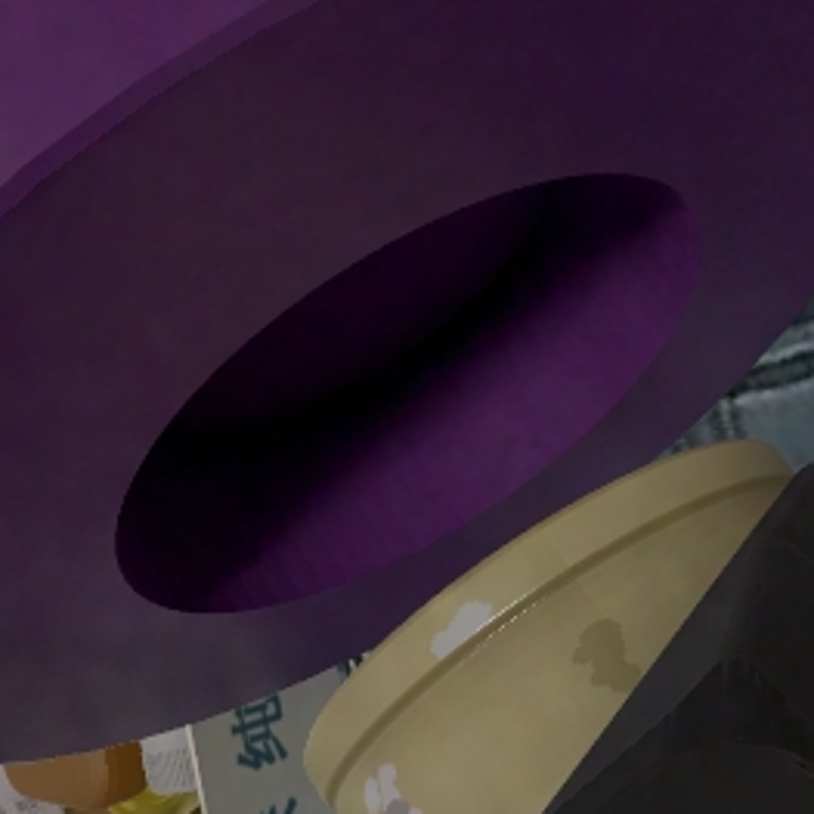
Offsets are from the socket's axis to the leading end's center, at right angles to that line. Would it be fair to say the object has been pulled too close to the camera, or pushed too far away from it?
pushed
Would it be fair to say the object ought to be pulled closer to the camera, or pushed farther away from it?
pulled
